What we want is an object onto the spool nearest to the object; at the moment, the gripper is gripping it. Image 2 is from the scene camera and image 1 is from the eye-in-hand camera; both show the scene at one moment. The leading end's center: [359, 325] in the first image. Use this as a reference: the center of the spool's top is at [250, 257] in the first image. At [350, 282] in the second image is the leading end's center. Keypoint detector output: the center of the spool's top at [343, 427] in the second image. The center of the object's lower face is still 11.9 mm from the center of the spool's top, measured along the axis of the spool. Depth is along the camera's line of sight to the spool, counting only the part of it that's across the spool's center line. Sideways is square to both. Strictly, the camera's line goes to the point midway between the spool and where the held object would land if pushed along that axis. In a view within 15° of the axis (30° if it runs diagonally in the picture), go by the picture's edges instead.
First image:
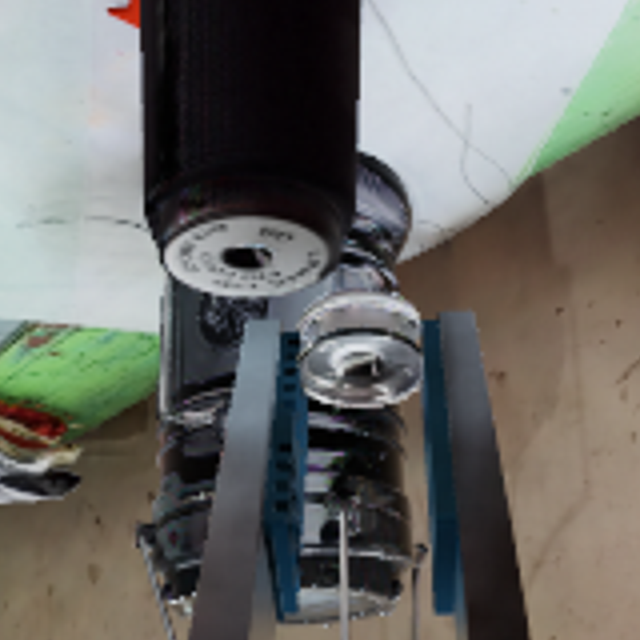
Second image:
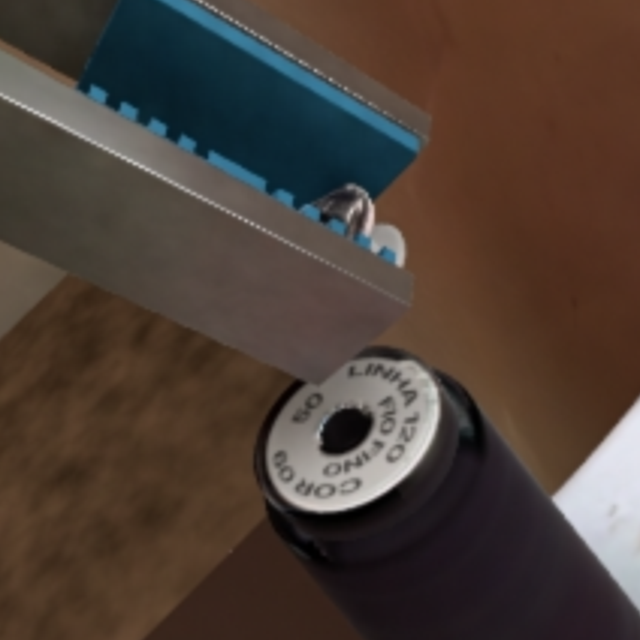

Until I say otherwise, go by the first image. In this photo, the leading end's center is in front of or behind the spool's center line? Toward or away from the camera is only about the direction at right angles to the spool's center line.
Behind
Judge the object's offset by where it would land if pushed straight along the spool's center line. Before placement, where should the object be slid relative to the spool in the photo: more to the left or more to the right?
It should be slid more to the left.
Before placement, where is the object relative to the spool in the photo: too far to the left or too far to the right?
It's too far to the right.
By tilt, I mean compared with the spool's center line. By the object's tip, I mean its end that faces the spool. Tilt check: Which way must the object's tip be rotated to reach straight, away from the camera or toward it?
The tip must be rotated 12° toward the camera.
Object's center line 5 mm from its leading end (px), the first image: [360, 349]
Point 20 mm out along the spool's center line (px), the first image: [249, 363]
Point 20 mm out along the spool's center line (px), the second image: [278, 348]
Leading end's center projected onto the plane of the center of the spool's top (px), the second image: [383, 330]
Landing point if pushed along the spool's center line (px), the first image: [357, 264]
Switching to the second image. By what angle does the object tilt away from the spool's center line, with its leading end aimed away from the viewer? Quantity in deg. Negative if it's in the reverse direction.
-7
